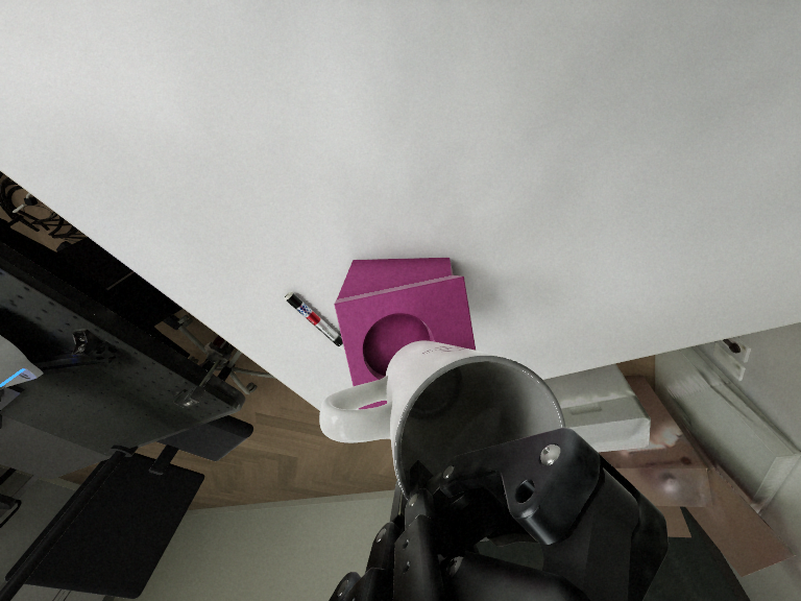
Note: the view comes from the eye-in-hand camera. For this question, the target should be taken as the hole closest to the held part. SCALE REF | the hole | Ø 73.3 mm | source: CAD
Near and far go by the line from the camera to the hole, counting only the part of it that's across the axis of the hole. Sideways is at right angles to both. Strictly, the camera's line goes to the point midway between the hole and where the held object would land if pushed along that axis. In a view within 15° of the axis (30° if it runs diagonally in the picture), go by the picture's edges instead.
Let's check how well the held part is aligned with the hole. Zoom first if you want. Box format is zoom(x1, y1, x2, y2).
zoom(240, 190, 590, 540)
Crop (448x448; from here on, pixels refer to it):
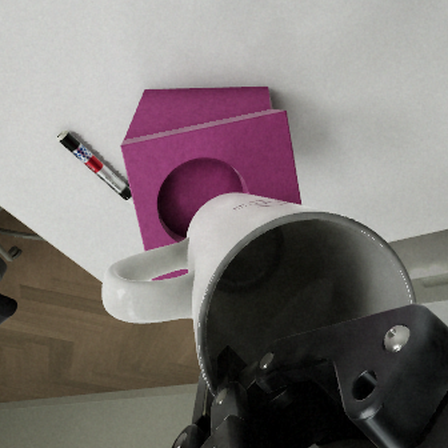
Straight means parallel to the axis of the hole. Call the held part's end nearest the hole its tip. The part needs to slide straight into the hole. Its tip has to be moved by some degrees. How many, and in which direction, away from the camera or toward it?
7 degrees, toward the camera.
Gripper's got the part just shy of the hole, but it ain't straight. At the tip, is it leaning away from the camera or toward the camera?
Away
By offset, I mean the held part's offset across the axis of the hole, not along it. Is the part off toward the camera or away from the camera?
away from the camera
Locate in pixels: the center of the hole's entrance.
(204, 203)
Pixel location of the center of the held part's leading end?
(234, 241)
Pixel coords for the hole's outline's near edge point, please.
(180, 164)
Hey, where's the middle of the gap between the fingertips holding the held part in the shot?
(232, 377)
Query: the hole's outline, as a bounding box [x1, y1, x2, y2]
[156, 157, 249, 248]
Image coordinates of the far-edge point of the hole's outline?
(226, 241)
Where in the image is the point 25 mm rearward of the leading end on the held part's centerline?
(243, 251)
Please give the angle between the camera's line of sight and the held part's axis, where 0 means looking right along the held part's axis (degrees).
19
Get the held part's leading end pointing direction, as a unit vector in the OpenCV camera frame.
[-0.14, 0.03, 0.99]
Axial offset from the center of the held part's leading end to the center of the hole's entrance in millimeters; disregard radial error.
Unclear from this far: about 21 to 51 mm. A closer look would settle it.
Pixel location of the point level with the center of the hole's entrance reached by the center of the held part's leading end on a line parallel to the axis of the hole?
(225, 226)
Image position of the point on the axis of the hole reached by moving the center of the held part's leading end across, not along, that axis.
(211, 216)
